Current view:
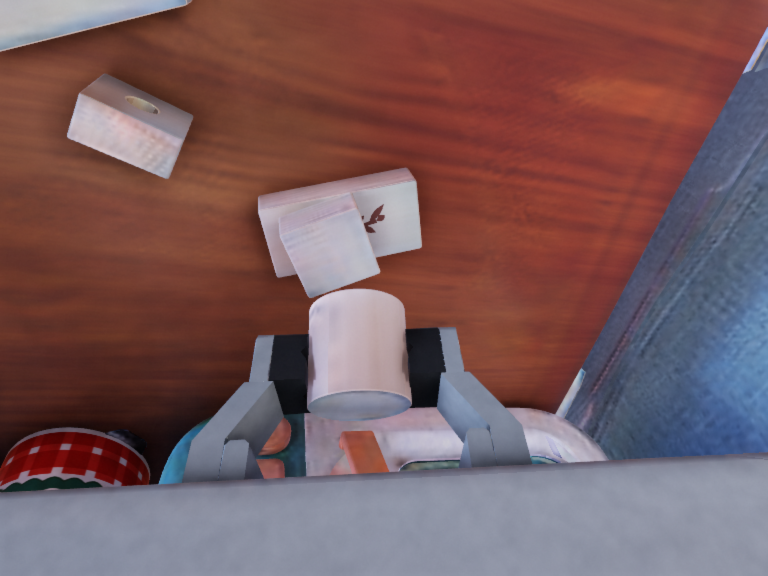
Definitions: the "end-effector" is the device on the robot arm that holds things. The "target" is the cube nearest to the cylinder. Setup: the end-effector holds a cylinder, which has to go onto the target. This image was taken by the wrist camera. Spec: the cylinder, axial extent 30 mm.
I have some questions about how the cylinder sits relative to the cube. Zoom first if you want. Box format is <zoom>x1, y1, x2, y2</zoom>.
<zoom>210, 110, 560, 460</zoom>
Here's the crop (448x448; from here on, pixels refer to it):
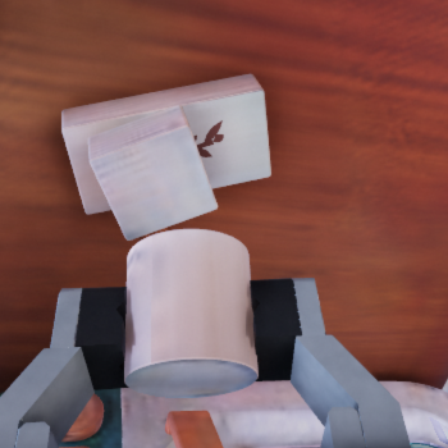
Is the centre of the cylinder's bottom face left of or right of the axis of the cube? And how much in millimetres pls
3.4 mm right
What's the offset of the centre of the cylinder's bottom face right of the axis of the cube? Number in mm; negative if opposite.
+3.4
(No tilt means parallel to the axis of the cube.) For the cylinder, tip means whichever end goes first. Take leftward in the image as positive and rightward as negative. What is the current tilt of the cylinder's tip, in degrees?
-12°
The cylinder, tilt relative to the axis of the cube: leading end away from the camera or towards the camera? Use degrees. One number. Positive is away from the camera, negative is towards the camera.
-25
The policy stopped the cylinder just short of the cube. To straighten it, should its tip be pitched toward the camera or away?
Its tip should be pitched away from the camera.
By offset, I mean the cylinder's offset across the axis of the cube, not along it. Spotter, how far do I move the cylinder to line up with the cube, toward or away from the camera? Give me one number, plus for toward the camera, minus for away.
-1.0 mm
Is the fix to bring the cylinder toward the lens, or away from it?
Away from the lens, 1.0 mm.
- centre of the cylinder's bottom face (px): [188, 258]
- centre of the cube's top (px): [156, 186]
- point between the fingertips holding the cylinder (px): [189, 294]
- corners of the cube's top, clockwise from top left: [87, 160], [189, 124], [219, 209], [126, 243]
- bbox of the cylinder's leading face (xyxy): [127, 227, 248, 283]
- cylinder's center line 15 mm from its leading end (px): [189, 316]
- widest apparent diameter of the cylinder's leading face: 121 px
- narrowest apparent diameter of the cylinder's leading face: 55 px
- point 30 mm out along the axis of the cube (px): [170, 245]
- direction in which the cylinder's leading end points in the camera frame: [-0.05, -0.87, 0.50]
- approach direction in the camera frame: [-0.20, -0.54, 0.81]
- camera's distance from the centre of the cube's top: 18.7 cm
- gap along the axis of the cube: 38.2 mm
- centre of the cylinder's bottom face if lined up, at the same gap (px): [175, 264]
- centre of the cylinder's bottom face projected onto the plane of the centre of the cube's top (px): [167, 180]
